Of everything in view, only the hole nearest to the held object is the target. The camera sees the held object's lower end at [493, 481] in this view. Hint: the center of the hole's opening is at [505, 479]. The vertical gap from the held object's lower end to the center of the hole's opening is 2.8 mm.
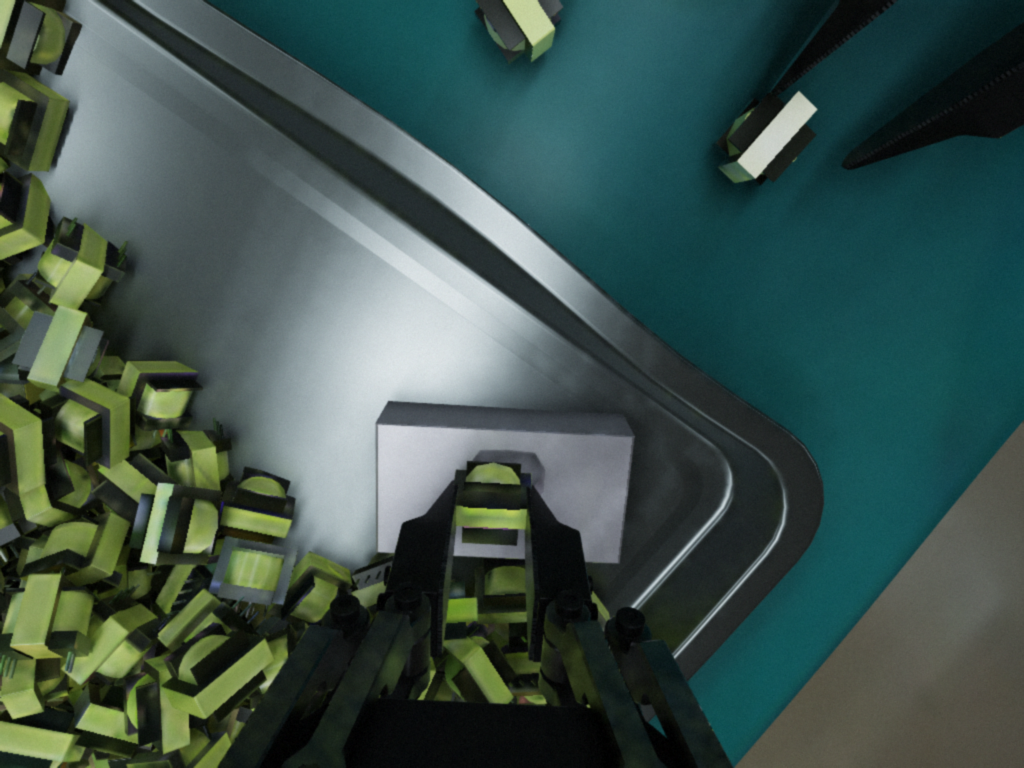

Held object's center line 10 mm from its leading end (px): [491, 500]
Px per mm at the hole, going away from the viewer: 2.8
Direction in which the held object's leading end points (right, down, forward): [0.01, -0.45, 0.89]
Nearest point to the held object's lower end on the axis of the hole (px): [505, 482]
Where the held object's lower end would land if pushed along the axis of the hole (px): [493, 477]
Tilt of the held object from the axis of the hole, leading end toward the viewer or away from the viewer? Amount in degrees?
10° toward
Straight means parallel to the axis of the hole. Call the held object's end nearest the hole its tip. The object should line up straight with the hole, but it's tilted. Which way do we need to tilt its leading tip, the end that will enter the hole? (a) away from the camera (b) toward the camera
a
